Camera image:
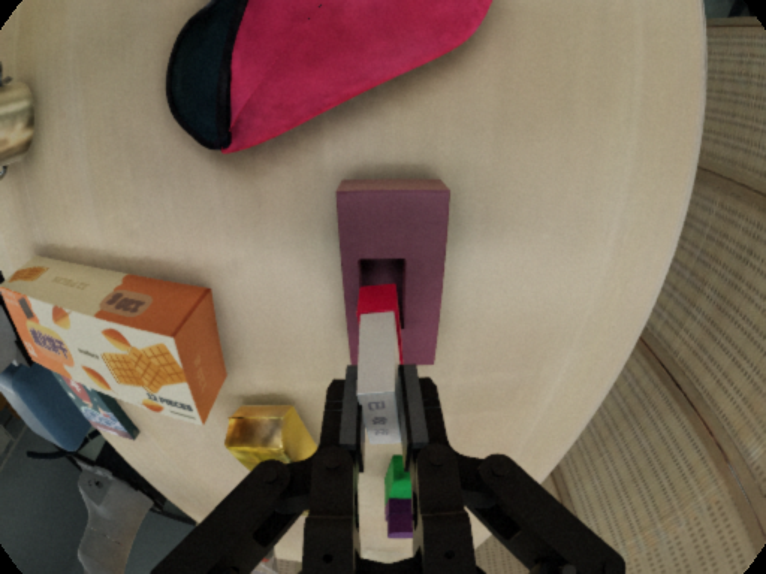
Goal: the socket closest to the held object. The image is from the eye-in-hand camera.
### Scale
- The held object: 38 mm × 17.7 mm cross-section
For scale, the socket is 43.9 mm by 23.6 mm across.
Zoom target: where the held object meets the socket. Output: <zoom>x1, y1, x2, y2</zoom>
<zoom>260, 150, 560, 450</zoom>
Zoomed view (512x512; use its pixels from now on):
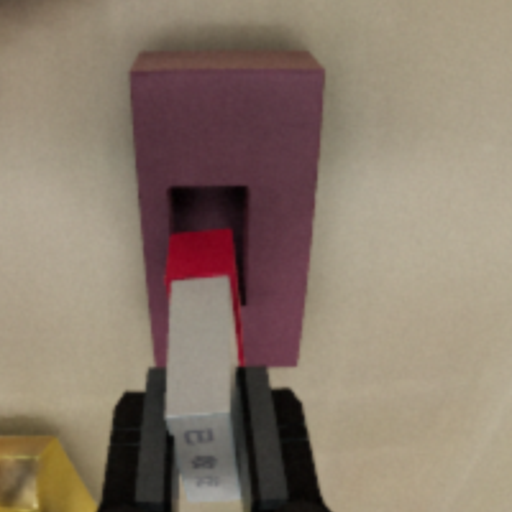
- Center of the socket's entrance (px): (209, 250)
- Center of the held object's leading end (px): (208, 284)
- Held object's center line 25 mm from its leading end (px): (207, 340)
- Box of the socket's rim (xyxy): [166, 185, 249, 307]
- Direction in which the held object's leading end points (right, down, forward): [0.00, -0.51, 0.86]
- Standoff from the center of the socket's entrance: 8 mm
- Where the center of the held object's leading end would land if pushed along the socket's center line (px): (208, 269)
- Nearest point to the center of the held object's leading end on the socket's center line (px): (209, 265)
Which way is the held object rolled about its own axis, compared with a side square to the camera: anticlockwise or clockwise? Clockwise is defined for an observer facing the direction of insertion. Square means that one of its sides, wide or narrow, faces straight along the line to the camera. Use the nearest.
Anticlockwise
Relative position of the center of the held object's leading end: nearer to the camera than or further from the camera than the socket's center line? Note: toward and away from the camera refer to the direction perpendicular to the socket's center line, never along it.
Further
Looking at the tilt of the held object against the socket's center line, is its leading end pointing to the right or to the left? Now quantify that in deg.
1° right
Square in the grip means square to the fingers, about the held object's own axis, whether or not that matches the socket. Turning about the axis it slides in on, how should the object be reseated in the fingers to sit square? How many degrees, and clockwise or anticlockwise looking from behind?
6 degrees clockwise
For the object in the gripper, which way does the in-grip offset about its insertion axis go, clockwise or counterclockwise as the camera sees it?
counterclockwise
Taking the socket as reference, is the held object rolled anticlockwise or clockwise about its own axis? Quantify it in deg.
6° anticlockwise
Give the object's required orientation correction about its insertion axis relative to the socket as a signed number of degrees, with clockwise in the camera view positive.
6°
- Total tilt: 1°
